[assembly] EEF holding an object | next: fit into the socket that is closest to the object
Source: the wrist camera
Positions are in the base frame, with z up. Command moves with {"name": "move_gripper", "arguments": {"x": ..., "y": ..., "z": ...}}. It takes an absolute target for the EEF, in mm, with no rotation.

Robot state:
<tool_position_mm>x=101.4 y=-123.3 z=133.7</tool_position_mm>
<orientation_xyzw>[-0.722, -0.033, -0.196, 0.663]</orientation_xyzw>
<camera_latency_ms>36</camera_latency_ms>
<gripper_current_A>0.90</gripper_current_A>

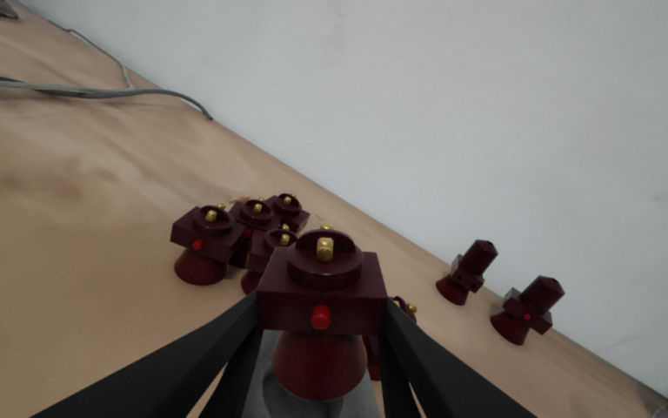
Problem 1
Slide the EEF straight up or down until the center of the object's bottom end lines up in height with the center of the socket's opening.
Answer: {"name": "move_gripper", "arguments": {"x": 101.4, "y": -123.3, "z": 99.9}}
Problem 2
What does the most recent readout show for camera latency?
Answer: 36 ms
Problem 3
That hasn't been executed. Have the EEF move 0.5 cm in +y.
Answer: {"name": "move_gripper", "arguments": {"x": 101.4, "y": -118.3, "z": 133.7}}
